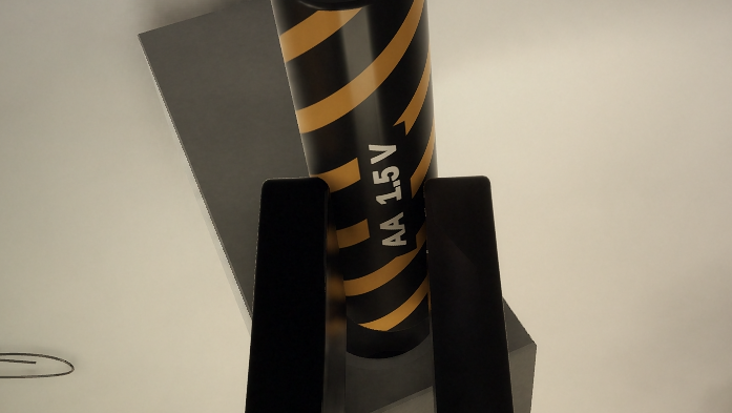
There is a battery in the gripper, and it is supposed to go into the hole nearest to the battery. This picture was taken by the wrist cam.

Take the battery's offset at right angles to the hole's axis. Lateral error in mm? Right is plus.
1.8 mm

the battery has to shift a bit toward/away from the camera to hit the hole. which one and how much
away, 2.7 mm

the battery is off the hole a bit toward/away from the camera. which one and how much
toward, 2.7 mm
